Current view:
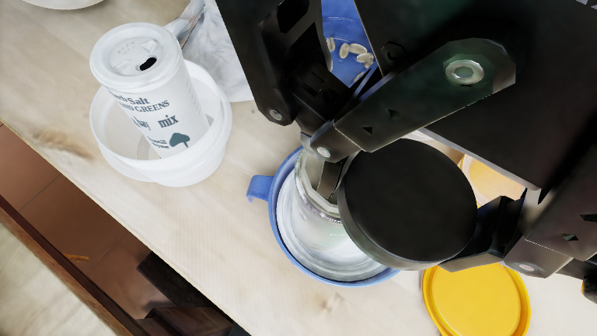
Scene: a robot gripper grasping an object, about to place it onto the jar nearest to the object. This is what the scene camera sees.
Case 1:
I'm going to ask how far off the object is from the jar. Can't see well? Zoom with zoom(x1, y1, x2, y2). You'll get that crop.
zoom(220, 36, 520, 336)
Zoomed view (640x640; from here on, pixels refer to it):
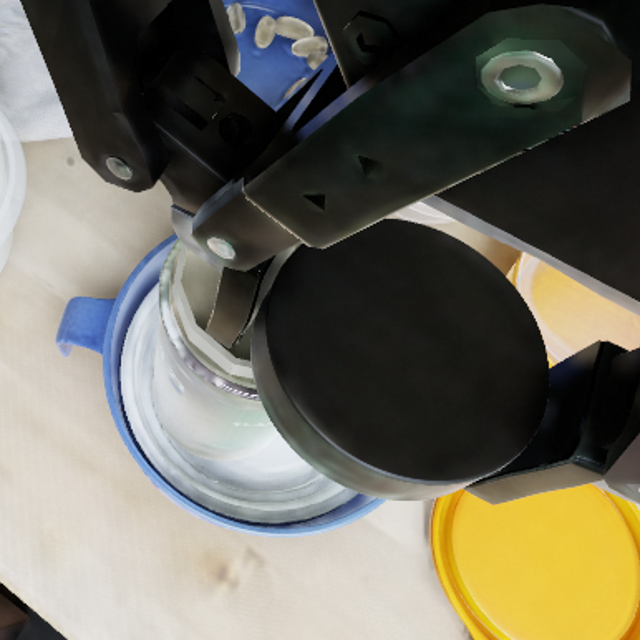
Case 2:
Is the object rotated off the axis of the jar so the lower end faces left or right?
Left
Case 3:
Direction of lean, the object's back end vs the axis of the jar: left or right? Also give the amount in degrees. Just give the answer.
Right, 3 degrees
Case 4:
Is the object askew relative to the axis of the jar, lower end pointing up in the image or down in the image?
Down
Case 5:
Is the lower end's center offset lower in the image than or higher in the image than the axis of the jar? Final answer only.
Lower
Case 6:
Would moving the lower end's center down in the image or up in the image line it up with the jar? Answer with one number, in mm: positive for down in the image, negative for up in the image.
-23.0
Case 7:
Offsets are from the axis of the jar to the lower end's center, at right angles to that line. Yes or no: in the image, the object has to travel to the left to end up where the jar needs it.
Yes
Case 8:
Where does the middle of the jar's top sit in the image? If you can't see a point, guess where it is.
(275, 276)
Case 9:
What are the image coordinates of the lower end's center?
(382, 363)
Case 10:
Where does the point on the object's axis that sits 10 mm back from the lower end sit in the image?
(403, 342)
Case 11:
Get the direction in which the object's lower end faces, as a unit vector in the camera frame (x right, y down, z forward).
[-0.09, 0.47, 0.88]
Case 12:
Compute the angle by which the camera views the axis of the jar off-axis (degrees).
27 degrees
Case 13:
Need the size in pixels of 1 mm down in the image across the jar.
4.2
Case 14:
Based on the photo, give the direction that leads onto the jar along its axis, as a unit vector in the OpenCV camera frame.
[-0.05, 0.40, 0.92]
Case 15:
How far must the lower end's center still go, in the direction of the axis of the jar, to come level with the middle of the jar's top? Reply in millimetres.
12.4 mm
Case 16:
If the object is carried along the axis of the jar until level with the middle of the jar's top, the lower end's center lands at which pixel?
(361, 381)
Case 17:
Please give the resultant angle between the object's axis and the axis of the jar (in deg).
6 degrees
